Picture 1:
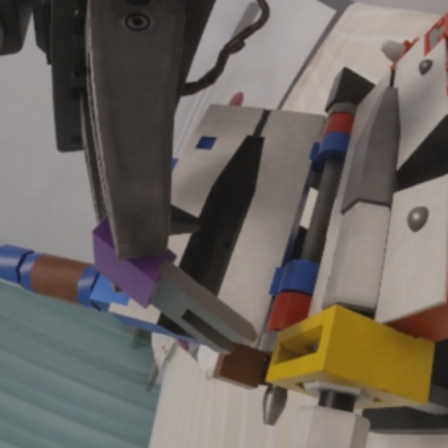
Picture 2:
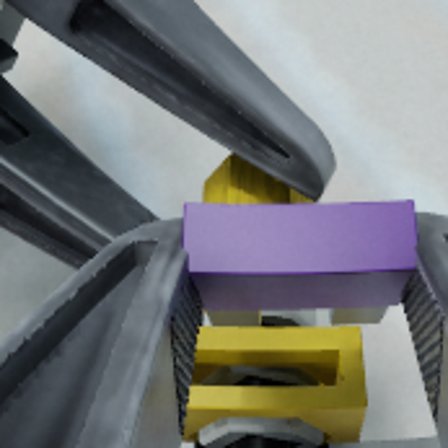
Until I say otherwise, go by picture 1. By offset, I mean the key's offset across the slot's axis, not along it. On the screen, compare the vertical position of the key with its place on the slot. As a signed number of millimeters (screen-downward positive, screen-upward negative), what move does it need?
-4.6 mm
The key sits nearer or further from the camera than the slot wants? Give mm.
Further, 4.2 mm.
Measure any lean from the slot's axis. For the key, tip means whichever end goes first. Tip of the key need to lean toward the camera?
No
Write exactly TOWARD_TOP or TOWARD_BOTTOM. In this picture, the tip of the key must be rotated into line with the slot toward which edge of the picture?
TOWARD_TOP
